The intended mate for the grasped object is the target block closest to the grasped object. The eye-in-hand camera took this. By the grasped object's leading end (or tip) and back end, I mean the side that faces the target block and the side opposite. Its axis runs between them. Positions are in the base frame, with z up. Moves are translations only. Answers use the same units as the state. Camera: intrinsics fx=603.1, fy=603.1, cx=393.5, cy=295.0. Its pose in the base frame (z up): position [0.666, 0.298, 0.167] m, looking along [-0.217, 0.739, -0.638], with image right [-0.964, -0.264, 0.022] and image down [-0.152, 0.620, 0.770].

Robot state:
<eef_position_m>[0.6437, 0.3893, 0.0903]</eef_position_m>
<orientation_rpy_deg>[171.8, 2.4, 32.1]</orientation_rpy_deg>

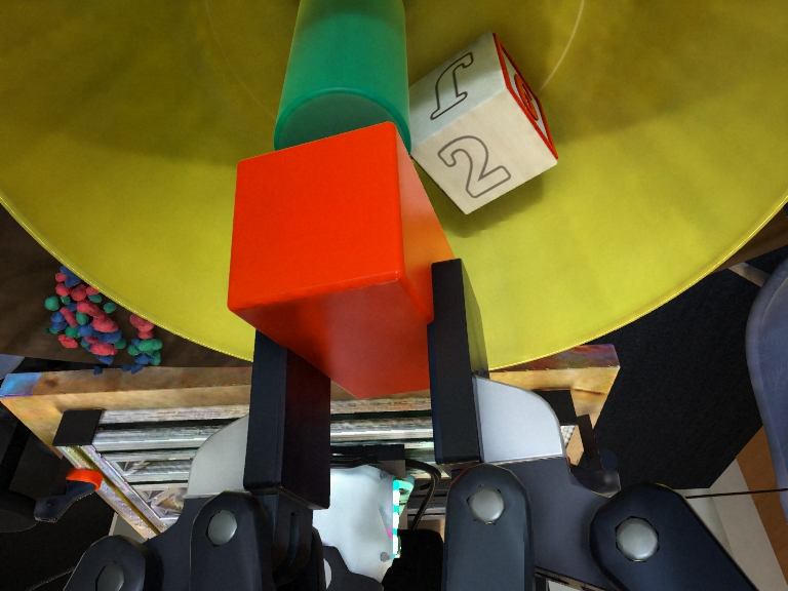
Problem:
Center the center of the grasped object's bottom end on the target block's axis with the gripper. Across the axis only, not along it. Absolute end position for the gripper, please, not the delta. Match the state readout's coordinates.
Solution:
[0.6517, 0.3791, 0.0903]
